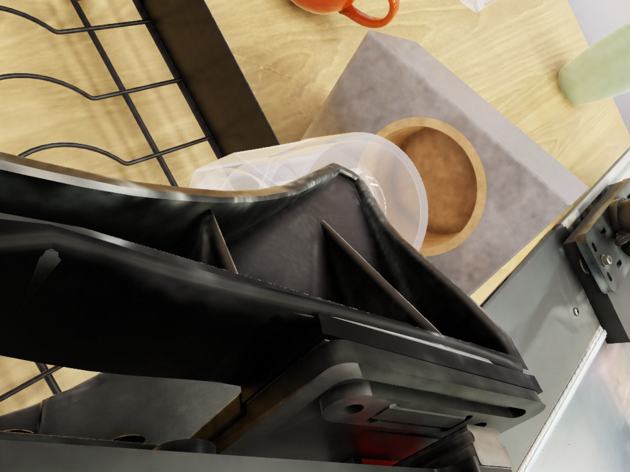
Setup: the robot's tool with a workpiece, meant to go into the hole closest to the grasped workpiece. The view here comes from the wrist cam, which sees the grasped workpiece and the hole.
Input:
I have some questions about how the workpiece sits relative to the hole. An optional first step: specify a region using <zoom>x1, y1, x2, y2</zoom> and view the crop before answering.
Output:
<zoom>210, 0, 570, 360</zoom>
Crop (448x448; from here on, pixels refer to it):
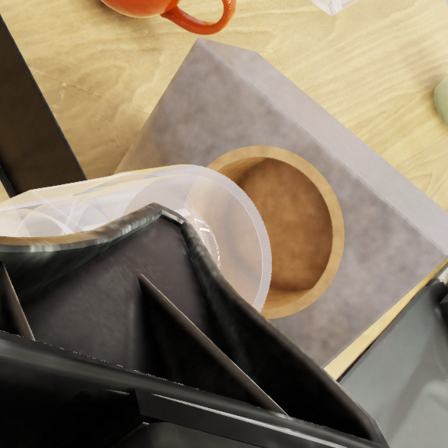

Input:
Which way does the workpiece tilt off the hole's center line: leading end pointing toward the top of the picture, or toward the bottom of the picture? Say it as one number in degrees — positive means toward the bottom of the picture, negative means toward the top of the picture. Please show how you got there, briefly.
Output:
Leading end at (181, 261)
10 mm back along its center line: (166, 264)
If it were straight, that would be at (166, 266)
The difference has a component of 2.3 px toward the top of the picture
At about 3.08 px/mm, that's 2.3 / 3.08 = 0.7 mm
Its back end leans asin(0.7 / 10) = 4° that way, so its leading end points toward the bottom of the picture
Answer: +4

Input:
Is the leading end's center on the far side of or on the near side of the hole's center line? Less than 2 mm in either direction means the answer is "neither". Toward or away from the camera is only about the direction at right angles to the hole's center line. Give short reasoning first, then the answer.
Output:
Leading end at (181, 261), hole at (255, 234)
Gap along the axis ≈ 66.4 mm
Pushed straight in, it lands at (262, 234)
Its miss has a component of 5.9 px to the near side
Scale that way ≈ 2.19 px/mm
Offset = 5.9 / 2.19 = 2.7 mm
Answer: Near side

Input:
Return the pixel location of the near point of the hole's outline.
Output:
(328, 210)

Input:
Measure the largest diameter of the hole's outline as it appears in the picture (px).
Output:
153 px

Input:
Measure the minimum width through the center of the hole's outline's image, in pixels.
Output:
141 px

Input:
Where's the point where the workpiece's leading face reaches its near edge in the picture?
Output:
(267, 233)

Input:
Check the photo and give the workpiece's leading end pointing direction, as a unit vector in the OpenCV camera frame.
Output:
[0.58, -0.13, 0.80]

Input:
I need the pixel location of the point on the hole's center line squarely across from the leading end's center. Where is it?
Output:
(174, 261)
